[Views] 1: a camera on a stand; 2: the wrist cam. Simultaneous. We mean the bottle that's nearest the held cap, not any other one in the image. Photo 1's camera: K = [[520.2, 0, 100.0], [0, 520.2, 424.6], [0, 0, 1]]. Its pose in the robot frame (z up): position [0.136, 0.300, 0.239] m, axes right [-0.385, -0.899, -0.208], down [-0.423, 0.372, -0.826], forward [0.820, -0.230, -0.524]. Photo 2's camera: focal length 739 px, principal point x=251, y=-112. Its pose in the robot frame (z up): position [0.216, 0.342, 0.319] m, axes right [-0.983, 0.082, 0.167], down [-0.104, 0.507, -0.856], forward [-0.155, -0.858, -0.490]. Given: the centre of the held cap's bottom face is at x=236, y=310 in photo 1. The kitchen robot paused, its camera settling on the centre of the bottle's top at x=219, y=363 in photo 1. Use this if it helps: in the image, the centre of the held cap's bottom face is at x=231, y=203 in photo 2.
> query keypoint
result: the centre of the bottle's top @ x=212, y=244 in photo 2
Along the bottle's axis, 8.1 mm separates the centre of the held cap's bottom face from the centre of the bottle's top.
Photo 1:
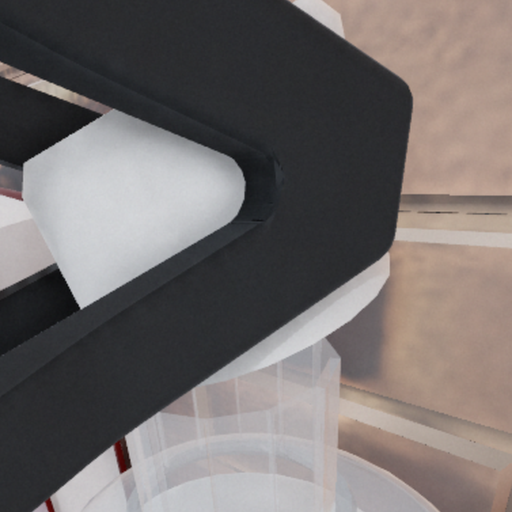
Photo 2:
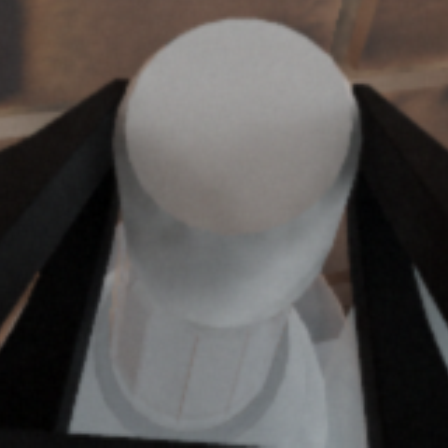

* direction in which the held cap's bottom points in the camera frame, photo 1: [0.46, 0.77, 0.45]
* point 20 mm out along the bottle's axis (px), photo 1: x=205, y=224

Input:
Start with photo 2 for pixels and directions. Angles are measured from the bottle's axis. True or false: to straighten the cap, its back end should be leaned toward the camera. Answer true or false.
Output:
false

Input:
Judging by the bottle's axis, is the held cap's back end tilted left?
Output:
yes

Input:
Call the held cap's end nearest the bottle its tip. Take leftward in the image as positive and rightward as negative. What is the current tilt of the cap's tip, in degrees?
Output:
-4°
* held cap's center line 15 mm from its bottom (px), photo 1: x=196, y=206
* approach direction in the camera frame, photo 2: [-0.17, 0.86, 0.49]
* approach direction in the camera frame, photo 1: [0.21, 0.83, 0.52]

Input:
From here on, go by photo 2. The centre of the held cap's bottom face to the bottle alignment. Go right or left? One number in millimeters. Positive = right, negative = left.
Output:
-1.5

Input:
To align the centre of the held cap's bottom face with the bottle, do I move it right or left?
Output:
left

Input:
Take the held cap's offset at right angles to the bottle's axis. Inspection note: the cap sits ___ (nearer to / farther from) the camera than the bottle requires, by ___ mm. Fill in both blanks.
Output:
Farther from, 2.6 mm
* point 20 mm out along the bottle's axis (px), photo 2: x=230, y=166
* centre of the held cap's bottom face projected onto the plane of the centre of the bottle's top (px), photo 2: x=224, y=233
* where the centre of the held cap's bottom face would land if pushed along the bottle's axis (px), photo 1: x=240, y=362
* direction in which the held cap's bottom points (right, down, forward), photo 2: [-0.06, 0.72, 0.69]
